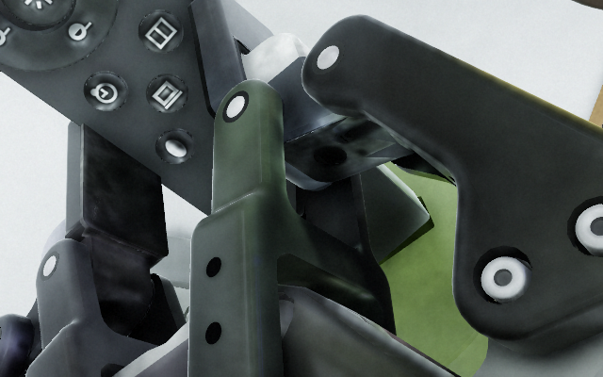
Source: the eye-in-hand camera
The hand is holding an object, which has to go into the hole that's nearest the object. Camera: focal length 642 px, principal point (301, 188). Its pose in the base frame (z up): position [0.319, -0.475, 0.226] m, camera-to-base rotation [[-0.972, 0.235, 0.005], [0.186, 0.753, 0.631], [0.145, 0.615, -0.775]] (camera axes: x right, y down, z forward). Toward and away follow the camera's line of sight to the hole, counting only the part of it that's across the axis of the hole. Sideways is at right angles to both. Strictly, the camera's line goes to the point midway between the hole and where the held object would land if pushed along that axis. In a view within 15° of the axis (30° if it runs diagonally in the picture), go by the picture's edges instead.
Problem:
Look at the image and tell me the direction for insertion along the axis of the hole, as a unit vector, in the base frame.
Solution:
[-0.51, 0.86, 0.00]

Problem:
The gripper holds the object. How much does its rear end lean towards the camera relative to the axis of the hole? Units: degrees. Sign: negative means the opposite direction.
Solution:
-2.1

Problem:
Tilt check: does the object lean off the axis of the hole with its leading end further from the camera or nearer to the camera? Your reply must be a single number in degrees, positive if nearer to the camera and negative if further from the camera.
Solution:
2.1

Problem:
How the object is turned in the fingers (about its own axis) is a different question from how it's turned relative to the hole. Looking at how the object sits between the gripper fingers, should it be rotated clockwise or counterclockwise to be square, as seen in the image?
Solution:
Clockwise

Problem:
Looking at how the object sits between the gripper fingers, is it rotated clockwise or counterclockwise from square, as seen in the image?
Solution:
Counterclockwise

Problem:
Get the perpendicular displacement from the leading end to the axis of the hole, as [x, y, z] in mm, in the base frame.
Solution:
[0.5, 0.3, -1.7]

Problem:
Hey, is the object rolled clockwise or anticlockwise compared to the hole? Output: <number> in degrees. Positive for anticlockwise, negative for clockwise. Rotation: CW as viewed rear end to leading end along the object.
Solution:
7.0

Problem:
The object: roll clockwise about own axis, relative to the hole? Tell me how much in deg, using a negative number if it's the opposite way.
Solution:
-7.0

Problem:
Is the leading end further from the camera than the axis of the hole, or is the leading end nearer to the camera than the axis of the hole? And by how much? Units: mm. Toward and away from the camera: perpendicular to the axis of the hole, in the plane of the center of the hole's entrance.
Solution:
2 mm nearer

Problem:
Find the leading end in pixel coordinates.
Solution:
(373, 246)

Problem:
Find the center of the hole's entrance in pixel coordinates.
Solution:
(374, 246)

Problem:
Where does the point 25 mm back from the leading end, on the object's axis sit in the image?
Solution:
(318, 201)

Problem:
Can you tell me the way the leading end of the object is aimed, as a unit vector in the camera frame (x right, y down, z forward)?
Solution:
[0.67, 0.54, 0.51]

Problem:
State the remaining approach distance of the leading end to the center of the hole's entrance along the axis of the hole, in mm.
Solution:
2 mm

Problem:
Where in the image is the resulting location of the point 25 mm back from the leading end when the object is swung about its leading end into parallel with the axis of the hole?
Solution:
(320, 203)

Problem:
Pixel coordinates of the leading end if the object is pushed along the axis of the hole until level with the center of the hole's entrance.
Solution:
(377, 249)
